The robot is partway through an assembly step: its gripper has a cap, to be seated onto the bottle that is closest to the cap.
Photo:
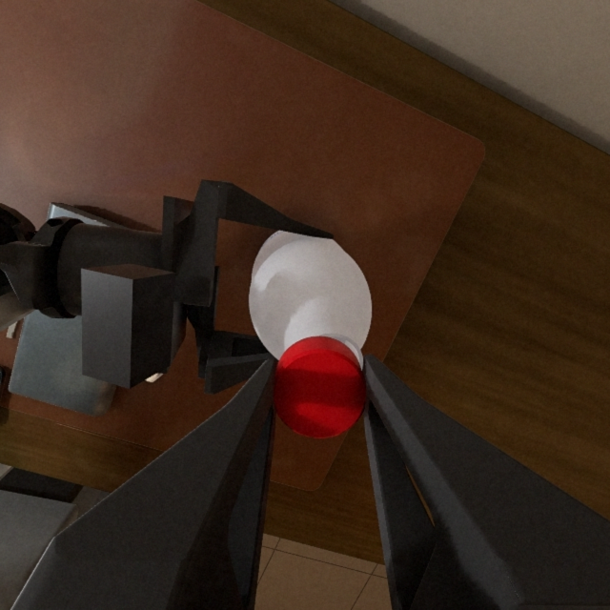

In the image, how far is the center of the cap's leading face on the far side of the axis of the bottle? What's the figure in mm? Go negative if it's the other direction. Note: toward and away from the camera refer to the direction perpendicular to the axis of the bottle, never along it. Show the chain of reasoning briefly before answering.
Leading end at [318, 377], bottle at [330, 364]
Gap along the axis ≈ 2.2 mm
Pushed straight on, it lands at [317, 374]
Its miss has a component of 5.9 px further from the camera
Scale that way ≈ 2.49 px/mm
Offset = 5.9 / 2.49 = 2.4 mm
Final answer: 2.4
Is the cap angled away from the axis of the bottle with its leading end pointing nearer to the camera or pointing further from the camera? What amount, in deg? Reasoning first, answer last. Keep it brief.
Leading end at [318, 377]
10 mm back along its center line: [319, 388]
If it were straight, that would be at [321, 390]
The difference has a component of 2.4 px nearer to the camera
At about 2.7 px/mm, that's 2.4 / 2.7 = 0.9 mm
Its back end leans asin(0.9 / 10) = 5° that way, so its leading end points further from the camera
Final answer: 5° further
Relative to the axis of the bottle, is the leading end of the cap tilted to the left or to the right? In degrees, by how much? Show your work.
Leading end at [318, 377]
10 mm back along its center line: [319, 388]
If it were straight, that would be at [321, 390]
The difference has a component of 1.8 px to the left
At about 3.0 px/mm, that's 1.8 / 3.0 = 0.6 mm
Its back end leans asin(0.6 / 10) = 3° that way, so its leading end points to the right
Final answer: 3° right
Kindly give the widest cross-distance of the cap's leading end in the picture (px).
86
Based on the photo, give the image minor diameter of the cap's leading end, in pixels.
81
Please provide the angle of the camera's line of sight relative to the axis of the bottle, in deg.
26
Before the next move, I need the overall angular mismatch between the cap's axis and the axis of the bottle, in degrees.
6
